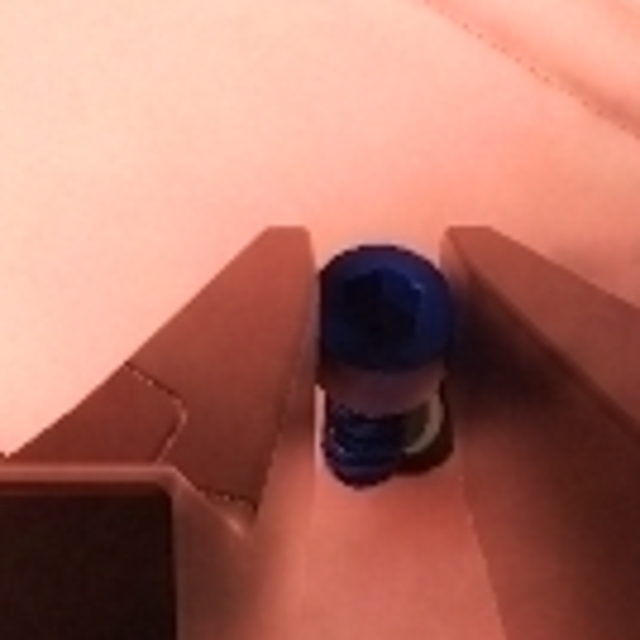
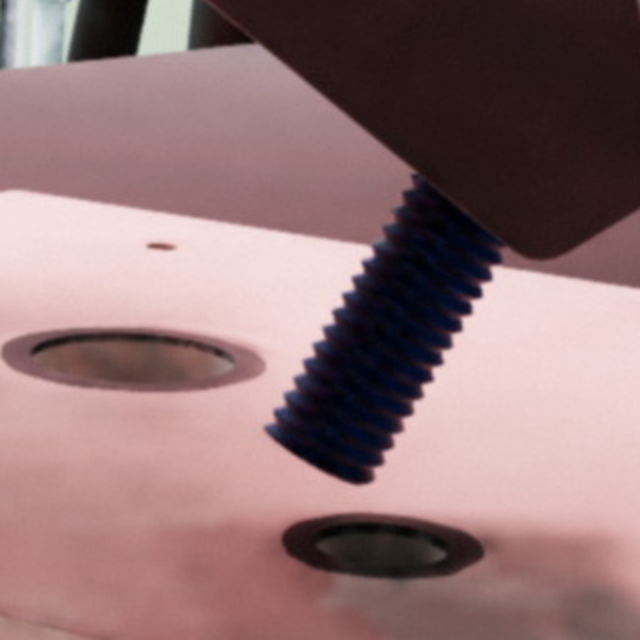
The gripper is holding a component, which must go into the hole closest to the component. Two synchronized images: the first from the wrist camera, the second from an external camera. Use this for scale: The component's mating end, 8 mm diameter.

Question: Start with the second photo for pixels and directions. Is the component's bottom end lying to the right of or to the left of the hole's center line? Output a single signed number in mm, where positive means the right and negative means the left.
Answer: -4.6
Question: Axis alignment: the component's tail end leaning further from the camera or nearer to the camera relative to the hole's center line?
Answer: further
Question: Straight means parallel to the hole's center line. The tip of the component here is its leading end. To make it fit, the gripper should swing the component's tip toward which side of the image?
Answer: Right
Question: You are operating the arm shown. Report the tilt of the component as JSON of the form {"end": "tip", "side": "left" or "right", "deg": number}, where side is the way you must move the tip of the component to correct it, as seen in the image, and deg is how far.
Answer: {"end": "tip", "side": "right", "deg": 26}
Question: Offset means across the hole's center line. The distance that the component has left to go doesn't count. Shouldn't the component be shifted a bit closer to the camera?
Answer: Yes
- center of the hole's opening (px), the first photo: (400,411)
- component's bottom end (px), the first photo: (360,450)
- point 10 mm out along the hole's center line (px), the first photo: (412,411)
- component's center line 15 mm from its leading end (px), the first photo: (371,379)
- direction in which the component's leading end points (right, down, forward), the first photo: [0.01, 0.62, 0.79]
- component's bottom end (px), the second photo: (317,456)
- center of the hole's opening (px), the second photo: (381,544)
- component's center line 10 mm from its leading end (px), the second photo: (394,326)
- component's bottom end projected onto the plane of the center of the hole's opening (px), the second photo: (312,520)
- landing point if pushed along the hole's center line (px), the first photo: (356,449)
